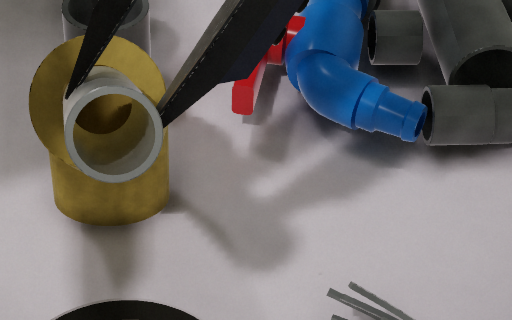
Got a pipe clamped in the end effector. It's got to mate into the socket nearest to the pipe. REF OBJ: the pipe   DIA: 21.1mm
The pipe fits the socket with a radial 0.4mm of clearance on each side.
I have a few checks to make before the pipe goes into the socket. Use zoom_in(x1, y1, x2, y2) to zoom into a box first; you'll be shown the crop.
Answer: zoom_in(0, 0, 240, 240)
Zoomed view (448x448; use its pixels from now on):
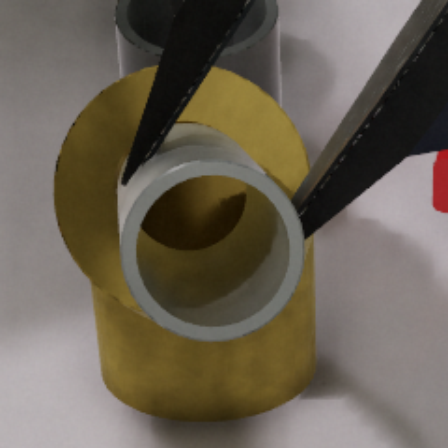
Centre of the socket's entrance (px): (183, 190)
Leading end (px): (188, 193)
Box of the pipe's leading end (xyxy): [117, 123, 258, 262]
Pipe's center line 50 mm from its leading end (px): (202, 226)
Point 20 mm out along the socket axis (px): (174, 175)
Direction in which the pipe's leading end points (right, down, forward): [-0.17, -0.14, 0.98]
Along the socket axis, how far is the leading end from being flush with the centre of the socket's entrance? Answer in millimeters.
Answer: Unclear from nearly end-on: roughly 0 to 34 mm. A look from the side would settle it.
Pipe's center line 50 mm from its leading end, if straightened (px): (163, 150)
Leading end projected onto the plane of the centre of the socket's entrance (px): (193, 201)
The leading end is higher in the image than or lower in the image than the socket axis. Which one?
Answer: Lower
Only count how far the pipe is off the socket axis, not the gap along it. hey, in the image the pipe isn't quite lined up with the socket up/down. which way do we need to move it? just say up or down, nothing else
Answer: up
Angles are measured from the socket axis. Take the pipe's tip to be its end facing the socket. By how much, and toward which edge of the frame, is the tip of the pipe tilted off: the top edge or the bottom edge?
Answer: 11° toward the top edge
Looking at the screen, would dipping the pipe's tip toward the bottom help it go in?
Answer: Yes
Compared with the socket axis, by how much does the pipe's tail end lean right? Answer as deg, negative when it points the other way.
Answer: 6
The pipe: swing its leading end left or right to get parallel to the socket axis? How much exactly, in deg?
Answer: Right, 6°
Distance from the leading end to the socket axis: 2.4 mm
